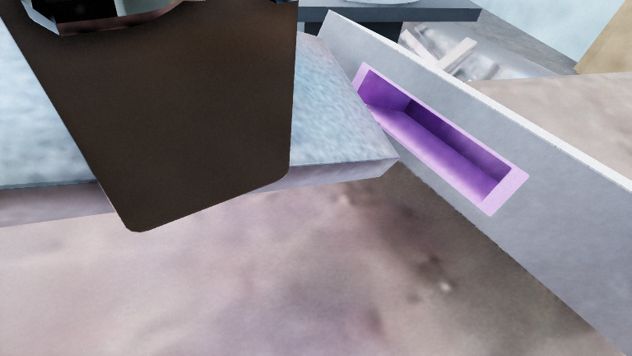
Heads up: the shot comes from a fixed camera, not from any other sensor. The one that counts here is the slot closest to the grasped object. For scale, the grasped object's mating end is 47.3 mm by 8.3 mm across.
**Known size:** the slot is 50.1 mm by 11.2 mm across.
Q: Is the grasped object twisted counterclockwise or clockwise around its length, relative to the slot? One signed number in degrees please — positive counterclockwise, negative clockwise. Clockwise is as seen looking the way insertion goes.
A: -15

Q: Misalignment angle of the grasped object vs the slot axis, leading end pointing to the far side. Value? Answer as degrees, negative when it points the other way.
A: -2

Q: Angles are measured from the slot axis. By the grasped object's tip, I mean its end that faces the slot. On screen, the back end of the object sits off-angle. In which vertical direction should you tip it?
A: Up

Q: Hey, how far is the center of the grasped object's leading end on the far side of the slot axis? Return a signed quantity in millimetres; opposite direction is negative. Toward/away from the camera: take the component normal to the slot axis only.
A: +16.9

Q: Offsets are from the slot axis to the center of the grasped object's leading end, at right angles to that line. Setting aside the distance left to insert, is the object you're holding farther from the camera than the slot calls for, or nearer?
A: Farther

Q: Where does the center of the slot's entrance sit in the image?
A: (417, 128)

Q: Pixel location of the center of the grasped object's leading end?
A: (349, 101)

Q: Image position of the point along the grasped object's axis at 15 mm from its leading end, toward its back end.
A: (310, 97)

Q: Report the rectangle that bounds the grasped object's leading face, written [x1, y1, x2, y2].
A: [308, 37, 404, 176]

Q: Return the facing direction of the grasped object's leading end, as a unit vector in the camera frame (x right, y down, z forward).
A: [0.75, -0.08, 0.66]

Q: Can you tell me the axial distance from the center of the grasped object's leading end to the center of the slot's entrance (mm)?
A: 10.7 mm

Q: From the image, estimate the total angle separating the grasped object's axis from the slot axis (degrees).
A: 4°
